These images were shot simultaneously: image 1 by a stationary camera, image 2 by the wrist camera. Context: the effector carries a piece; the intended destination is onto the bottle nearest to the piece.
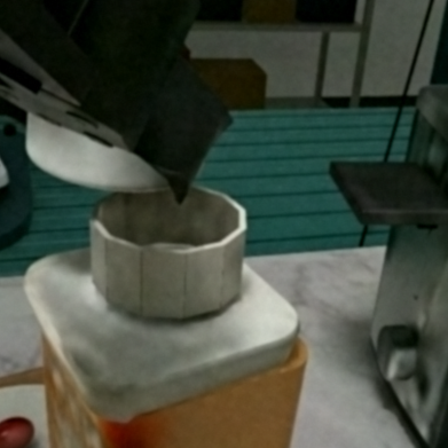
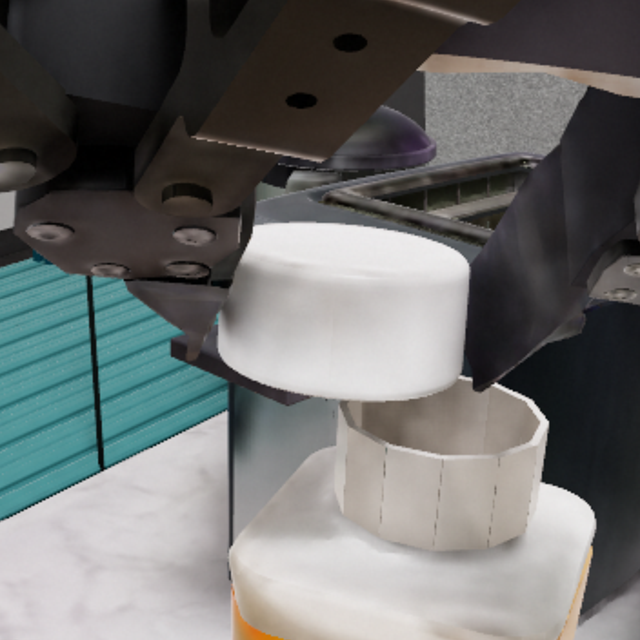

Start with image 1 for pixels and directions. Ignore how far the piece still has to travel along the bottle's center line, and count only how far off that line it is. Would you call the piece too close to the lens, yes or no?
No
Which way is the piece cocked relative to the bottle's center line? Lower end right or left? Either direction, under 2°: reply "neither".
Left
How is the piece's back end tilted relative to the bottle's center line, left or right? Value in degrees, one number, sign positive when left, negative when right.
-5.2
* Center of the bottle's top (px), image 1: (169, 214)
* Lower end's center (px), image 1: (116, 158)
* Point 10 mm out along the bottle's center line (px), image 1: (170, 175)
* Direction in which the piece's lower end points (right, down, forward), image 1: [-0.16, 0.87, 0.47]
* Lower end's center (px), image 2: (339, 362)
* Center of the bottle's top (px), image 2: (443, 412)
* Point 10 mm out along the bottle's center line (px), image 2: (448, 359)
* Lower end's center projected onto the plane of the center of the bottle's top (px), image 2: (337, 405)
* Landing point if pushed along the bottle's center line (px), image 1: (117, 188)
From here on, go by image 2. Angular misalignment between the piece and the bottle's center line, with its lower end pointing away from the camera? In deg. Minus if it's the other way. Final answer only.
-4.7
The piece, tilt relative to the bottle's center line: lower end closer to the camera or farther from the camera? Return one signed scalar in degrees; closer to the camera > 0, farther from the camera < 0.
4.7
